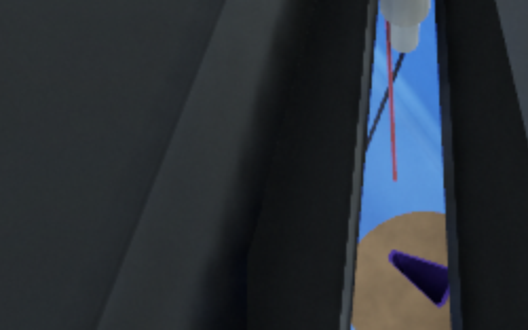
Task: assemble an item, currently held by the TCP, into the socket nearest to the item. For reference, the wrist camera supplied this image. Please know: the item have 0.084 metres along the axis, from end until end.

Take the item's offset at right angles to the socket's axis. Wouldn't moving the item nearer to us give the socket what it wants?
Yes
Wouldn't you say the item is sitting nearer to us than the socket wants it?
No
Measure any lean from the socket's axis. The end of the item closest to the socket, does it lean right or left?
It leans left.
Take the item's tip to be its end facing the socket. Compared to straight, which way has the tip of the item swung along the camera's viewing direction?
Away from the camera
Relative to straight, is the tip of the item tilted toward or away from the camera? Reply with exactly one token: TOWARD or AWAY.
AWAY
